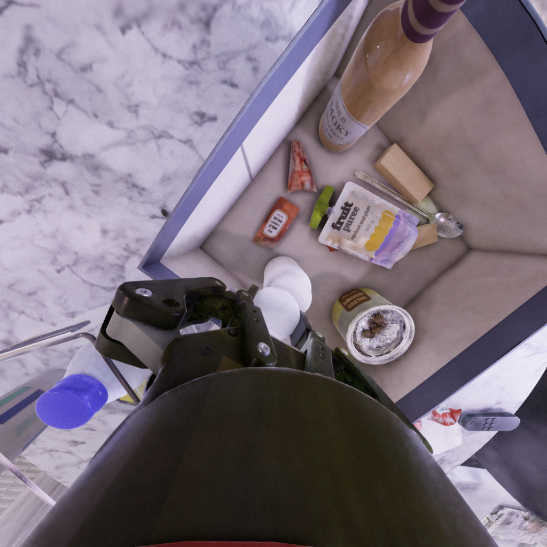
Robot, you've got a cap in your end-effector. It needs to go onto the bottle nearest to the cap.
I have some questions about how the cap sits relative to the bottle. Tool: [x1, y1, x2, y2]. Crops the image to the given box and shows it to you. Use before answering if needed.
[190, 230, 340, 380]
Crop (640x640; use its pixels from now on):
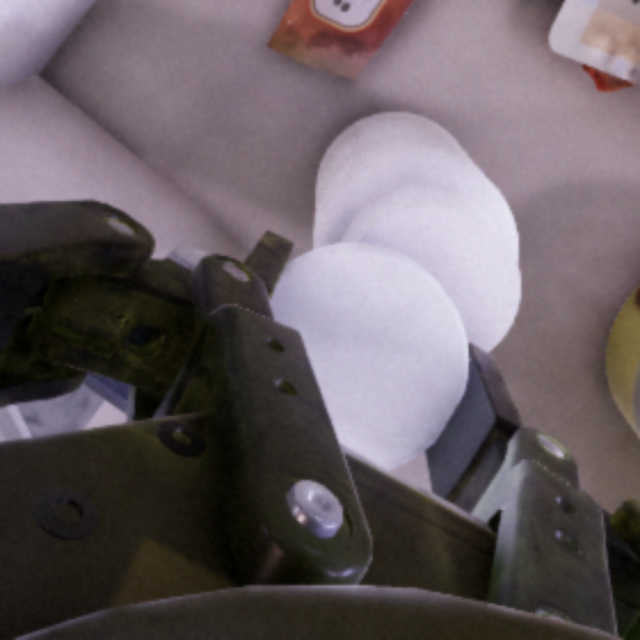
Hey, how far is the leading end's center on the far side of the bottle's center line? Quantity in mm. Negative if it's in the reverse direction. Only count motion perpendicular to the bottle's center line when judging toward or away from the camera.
6.0
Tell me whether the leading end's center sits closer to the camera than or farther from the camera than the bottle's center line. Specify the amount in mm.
6.0 mm farther
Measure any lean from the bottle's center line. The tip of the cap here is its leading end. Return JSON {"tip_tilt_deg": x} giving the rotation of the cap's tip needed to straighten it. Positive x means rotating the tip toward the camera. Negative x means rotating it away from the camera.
{"tip_tilt_deg": 11}
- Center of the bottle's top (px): (430,293)
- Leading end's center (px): (352,348)
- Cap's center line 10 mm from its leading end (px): (353,363)
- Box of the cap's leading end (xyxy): [244, 242, 459, 453]
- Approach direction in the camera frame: [-0.04, -0.26, 0.96]
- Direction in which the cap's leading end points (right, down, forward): [-0.03, -0.08, 1.00]
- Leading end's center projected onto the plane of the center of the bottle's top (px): (351,334)
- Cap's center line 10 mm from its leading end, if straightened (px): (354,372)
